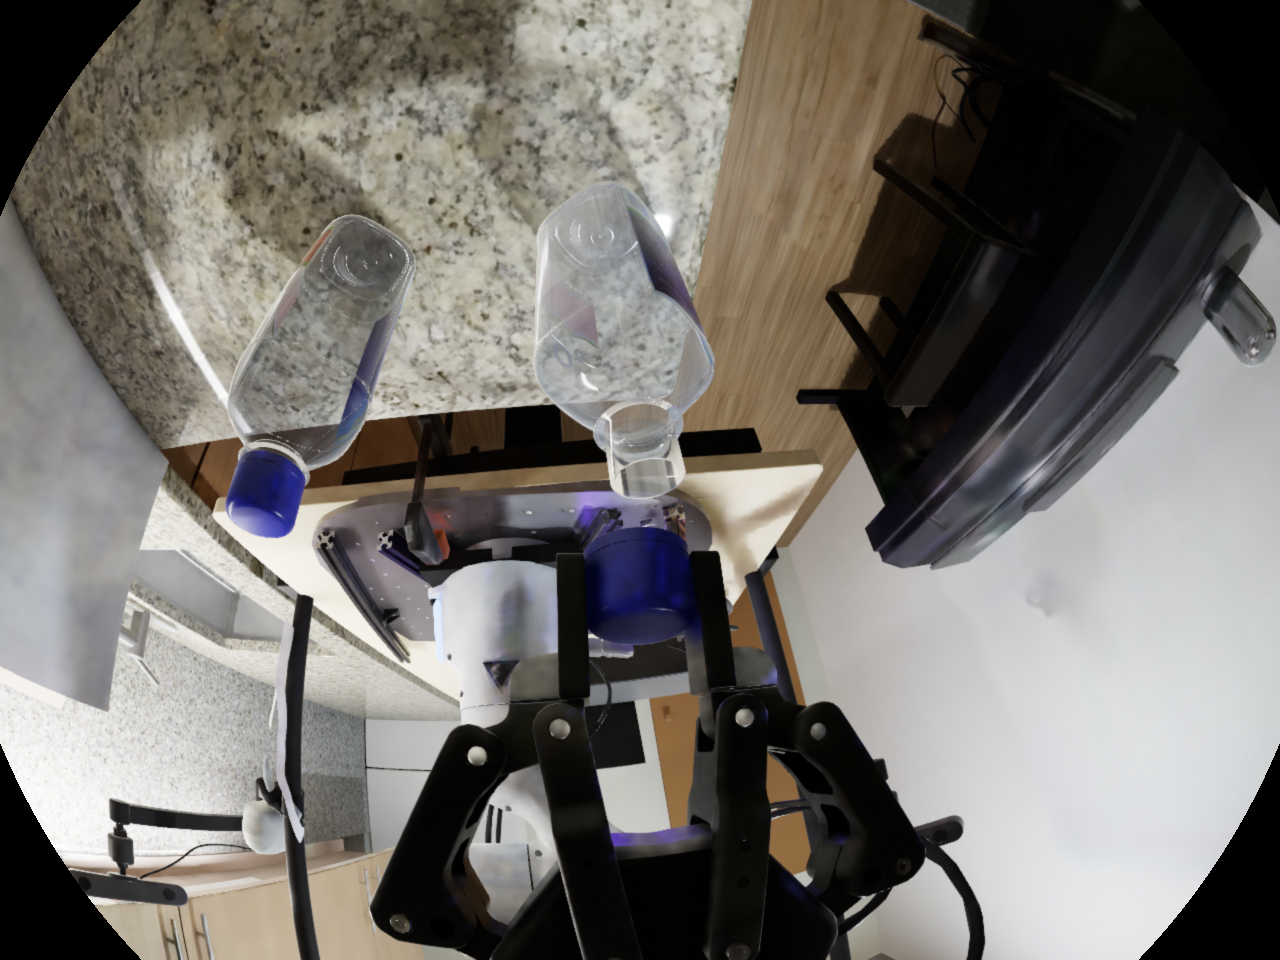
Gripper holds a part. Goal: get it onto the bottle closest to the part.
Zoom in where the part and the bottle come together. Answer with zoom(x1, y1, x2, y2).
zoom(490, 380, 820, 710)
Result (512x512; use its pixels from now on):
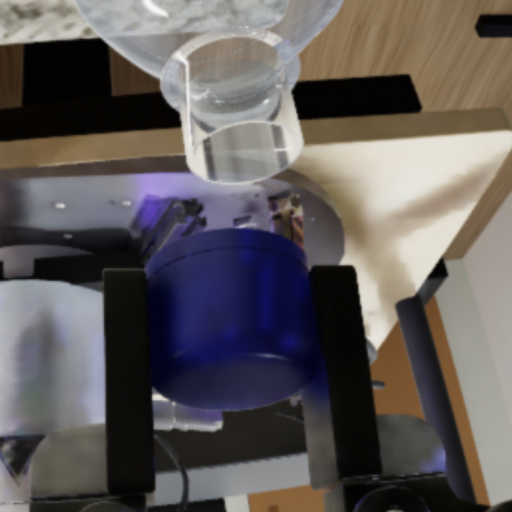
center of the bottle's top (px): [245, 152]
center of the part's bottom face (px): [226, 274]
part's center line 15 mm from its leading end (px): [233, 347]
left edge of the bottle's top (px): [186, 162]
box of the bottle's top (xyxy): [186, 117, 303, 184]
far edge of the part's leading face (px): [234, 312]
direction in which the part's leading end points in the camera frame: [-0.08, -0.76, 0.64]
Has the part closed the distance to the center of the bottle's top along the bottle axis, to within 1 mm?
no
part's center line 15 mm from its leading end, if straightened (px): [238, 350]
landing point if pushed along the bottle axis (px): [204, 139]
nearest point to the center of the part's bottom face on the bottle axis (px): [270, 282]
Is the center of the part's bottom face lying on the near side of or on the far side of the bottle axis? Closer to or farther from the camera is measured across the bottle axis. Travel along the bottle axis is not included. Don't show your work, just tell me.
near side
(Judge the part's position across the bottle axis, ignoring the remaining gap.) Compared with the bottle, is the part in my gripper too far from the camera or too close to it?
It's too close to the camera.
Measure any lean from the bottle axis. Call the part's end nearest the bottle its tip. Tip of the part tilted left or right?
Right
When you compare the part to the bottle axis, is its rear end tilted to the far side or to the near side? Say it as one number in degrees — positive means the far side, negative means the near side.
-7
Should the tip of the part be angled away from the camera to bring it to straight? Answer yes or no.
no
